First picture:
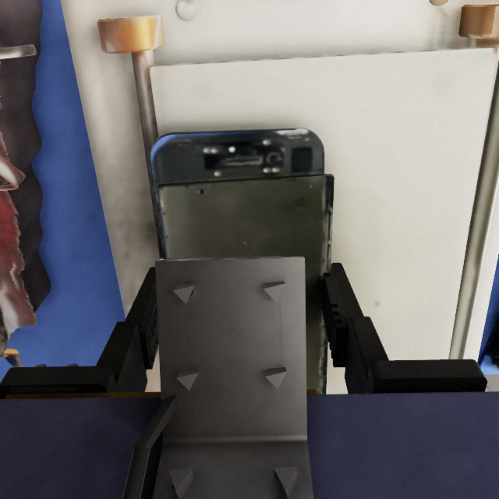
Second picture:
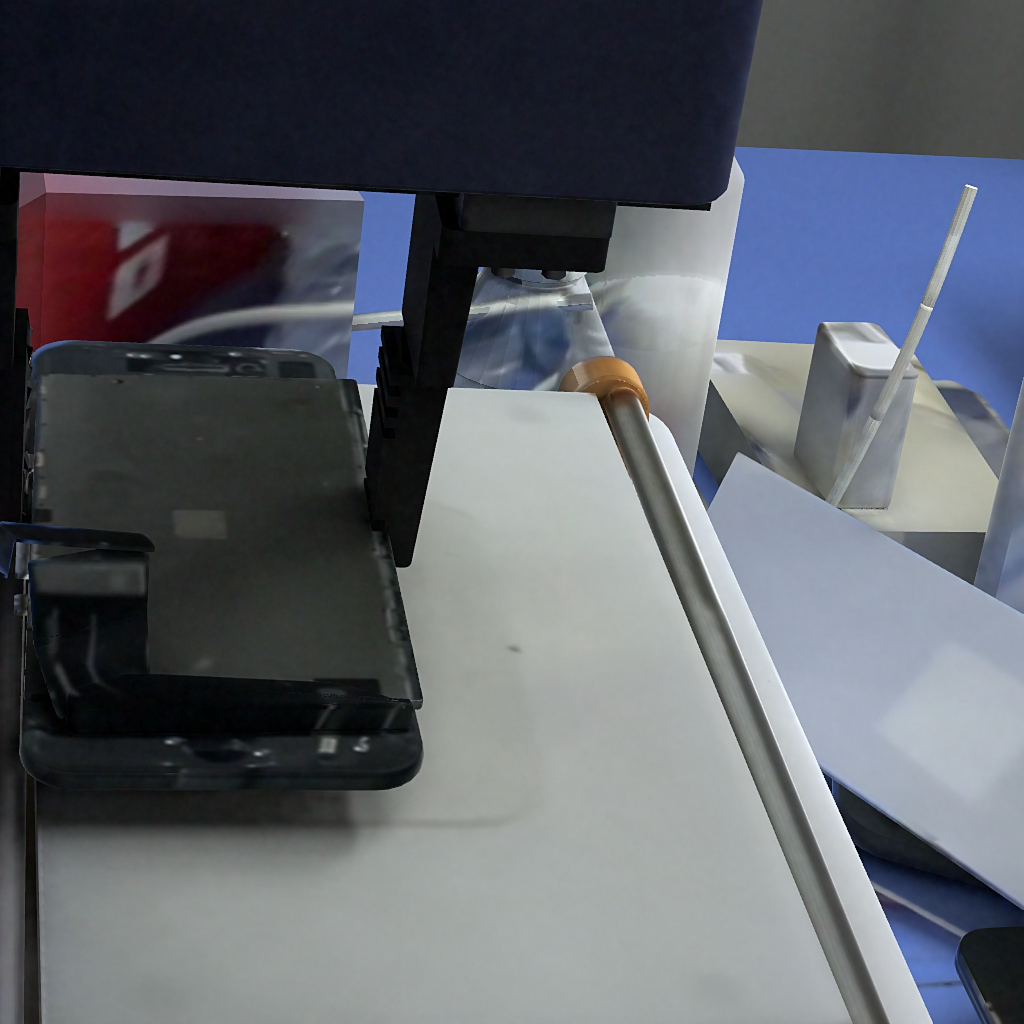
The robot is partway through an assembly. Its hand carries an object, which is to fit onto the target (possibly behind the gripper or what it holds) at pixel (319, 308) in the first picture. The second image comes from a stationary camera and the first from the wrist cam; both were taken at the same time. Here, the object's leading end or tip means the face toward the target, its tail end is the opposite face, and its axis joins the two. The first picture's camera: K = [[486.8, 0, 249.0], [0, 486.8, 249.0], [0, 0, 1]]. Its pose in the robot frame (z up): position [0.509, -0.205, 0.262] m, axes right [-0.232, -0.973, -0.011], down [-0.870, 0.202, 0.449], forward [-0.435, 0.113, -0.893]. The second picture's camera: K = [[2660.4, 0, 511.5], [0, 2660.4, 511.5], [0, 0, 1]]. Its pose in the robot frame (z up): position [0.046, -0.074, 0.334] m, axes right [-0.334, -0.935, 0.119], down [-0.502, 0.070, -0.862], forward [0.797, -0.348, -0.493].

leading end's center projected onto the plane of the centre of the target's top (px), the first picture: (247, 284)
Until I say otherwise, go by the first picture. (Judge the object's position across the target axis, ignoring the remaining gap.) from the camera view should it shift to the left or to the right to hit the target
to the right
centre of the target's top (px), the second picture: (376, 649)
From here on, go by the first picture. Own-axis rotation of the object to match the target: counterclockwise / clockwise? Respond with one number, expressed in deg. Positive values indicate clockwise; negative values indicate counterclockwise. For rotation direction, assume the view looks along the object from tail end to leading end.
-1
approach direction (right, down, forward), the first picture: [0.01, -0.45, 0.89]
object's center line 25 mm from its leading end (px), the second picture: (211, 419)
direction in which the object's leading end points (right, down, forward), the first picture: [0.01, -0.47, 0.88]
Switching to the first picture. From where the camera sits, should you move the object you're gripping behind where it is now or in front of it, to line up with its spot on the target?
Behind
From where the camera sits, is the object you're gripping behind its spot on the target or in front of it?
In front
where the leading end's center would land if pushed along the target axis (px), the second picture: (197, 606)
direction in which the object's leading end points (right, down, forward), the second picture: [-0.12, 0.85, 0.52]
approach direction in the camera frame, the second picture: [-0.12, 0.86, 0.49]
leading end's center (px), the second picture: (201, 549)
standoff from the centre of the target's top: 11.1 mm
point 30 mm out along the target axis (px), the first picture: (328, 355)
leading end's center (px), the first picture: (246, 299)
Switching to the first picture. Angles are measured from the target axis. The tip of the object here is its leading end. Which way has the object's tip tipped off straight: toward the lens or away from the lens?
Toward the lens, by 2°.
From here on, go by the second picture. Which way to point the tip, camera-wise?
Toward the camera.
